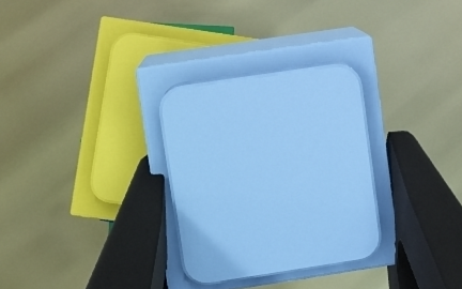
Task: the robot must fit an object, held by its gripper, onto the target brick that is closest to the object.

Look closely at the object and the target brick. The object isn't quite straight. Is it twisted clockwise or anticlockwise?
anticlockwise
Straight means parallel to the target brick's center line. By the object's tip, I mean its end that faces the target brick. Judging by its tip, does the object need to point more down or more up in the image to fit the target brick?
down
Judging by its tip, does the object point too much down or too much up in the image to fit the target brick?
up
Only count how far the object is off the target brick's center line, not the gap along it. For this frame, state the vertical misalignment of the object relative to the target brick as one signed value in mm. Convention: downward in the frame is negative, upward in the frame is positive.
-3 mm
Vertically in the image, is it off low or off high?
Low
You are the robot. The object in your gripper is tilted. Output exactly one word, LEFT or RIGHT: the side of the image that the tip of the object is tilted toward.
RIGHT
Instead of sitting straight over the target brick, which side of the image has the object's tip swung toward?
Right
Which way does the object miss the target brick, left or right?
right
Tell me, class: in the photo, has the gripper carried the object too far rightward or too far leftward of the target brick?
It has carried it too far rightward.
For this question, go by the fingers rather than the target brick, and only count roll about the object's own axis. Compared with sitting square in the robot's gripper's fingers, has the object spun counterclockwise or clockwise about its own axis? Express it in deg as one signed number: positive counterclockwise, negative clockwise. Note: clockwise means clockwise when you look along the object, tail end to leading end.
6
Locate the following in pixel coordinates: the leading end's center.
[264, 144]
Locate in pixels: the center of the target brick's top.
[186, 125]
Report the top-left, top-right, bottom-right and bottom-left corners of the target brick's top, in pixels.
[112, 28], [282, 53], [260, 222], [86, 200]
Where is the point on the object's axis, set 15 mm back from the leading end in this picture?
[269, 162]
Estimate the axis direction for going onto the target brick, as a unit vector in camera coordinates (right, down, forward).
[-0.14, 0.12, 0.98]
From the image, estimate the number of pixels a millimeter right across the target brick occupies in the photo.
6.5
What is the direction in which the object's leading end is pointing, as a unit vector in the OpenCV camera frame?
[-0.10, -0.10, 0.99]
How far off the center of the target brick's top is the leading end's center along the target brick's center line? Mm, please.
Can't tell exactly when looking along the axis: about 0 to 17 mm. A look from the side would settle it.
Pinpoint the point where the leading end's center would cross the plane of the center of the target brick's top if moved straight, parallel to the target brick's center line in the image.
[261, 145]
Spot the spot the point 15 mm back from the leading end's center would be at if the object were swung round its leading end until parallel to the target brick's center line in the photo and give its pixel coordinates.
[274, 138]
